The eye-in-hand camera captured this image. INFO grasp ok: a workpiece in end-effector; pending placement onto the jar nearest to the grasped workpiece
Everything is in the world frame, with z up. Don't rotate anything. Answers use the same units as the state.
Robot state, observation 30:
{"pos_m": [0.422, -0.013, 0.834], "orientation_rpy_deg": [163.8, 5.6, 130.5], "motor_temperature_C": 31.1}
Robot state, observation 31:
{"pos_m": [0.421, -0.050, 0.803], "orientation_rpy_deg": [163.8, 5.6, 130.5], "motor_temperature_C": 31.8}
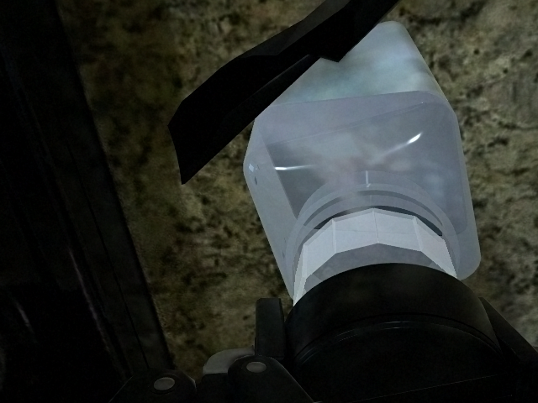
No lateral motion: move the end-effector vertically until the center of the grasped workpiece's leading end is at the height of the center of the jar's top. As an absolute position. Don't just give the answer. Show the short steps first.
Now at [0.421, -0.050, 0.803]
Move by [0.000, 0.000, -0.012]
x: 0.421 + 0.000 = 0.421
y: -0.050 + 0.000 = -0.050
z: 0.803 - 0.012 = 0.791
=> [0.421, -0.050, 0.791]

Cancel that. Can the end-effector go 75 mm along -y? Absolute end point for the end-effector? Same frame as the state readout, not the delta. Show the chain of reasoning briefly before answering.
Now at [0.421, -0.050, 0.803]
Move by [0.000, -0.075, 0.000]
x: 0.421 + 0.000 = 0.421
y: -0.050 - 0.075 = -0.125
z: 0.803 + 0.000 = 0.803
=> [0.421, -0.125, 0.803]

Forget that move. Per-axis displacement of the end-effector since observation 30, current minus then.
[-0.001, -0.037, -0.031]
